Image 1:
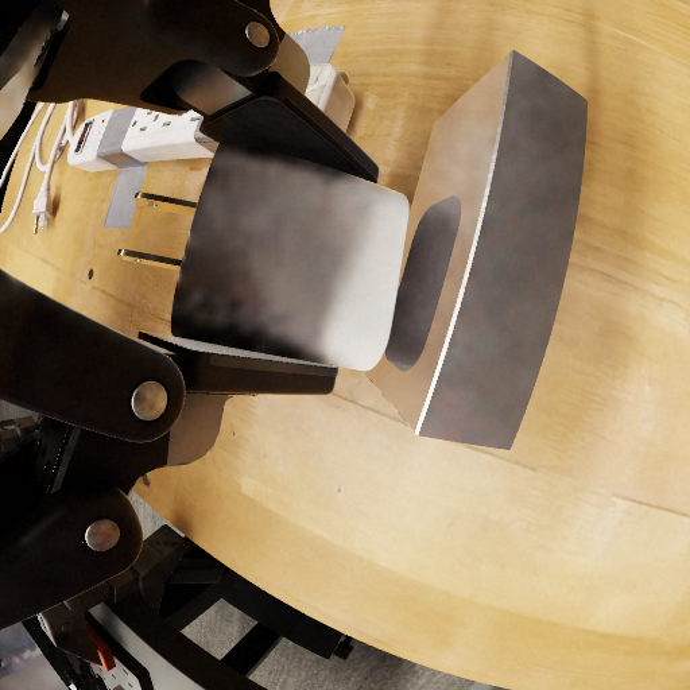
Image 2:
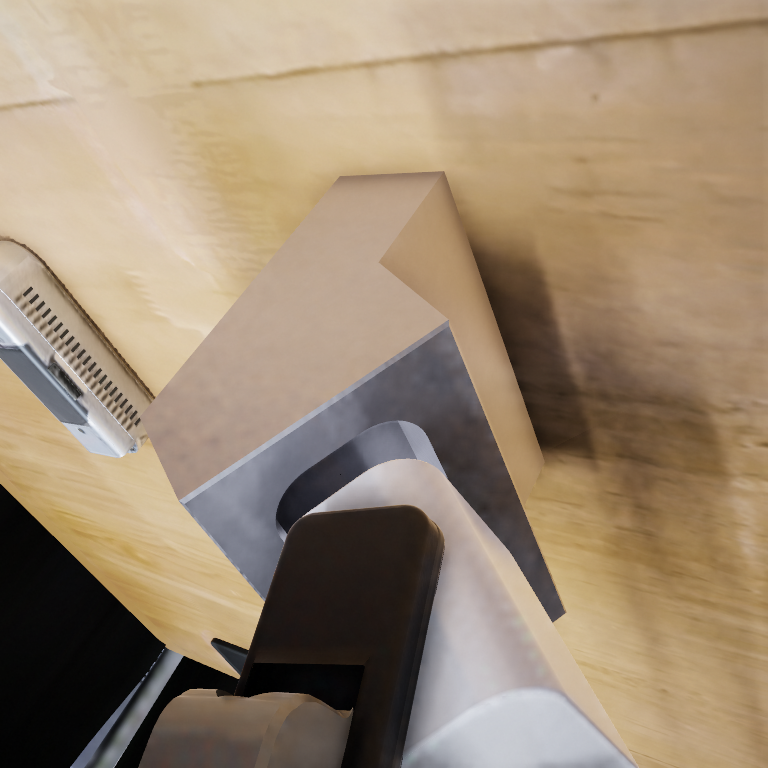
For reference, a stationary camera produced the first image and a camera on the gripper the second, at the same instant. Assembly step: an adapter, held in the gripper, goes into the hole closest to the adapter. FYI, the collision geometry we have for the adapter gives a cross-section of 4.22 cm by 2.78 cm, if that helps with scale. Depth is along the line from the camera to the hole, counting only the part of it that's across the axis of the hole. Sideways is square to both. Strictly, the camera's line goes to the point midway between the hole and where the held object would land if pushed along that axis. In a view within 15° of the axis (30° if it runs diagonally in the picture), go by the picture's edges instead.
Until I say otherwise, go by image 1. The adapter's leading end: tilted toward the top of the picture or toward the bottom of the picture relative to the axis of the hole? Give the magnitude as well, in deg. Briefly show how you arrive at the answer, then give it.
Leading end at (372, 281)
50 mm back along its center line: (160, 231)
If it were straight, that would be at (171, 227)
The difference has a component of 5.3 px toward the bottom of the picture
At about 4.44 px/mm, that's 5.3 / 4.44 = 1.2 mm
Its tail end leans asin(1.2 / 50) = 1° that way, so its leading end points toward the top of the picture
=> Up, 1°
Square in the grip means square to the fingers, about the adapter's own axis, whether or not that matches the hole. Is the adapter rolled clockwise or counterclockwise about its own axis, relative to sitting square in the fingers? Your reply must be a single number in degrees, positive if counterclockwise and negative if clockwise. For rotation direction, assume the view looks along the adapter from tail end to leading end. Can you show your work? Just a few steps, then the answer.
Across its leading end, its midline runs from (357, 369) to (386, 202)
Square in the fingers, that would run from (356, 368) to (387, 201)
So it's rolled about 1° counterclockwise
=> 1
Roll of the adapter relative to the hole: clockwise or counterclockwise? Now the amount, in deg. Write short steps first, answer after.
Across its leading end, its midline runs from (357, 369) to (386, 202)
Matched to the hole, that would run from (351, 366) to (393, 199)
So it's rolled about 10° counterclockwise
=> Counterclockwise, 10°
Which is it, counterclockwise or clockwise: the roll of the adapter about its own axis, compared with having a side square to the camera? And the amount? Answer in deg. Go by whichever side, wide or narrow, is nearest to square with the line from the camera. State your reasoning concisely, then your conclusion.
Across its leading end, its midline runs from (357, 369) to (386, 202)
Square to the camera, that would run from (349, 364) to (395, 198)
So it's rolled about 14° counterclockwise
=> Counterclockwise, 14°
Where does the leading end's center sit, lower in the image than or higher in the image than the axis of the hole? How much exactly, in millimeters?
Lower, 3.6 mm
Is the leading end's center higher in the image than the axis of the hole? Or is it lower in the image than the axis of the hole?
Lower
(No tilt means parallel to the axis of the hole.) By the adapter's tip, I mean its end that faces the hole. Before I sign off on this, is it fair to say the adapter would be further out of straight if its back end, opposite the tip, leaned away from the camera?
No
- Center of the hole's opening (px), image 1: (419, 281)
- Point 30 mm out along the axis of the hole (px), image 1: (301, 244)
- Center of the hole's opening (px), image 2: (381, 530)
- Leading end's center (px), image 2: (405, 560)
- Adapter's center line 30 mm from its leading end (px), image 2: (477, 718)
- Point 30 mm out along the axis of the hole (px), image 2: (474, 653)
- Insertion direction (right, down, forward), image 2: [-0.46, -0.48, 0.75]
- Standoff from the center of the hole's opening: 11.3 mm
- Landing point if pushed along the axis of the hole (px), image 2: (374, 518)
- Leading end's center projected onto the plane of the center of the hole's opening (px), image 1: (415, 295)
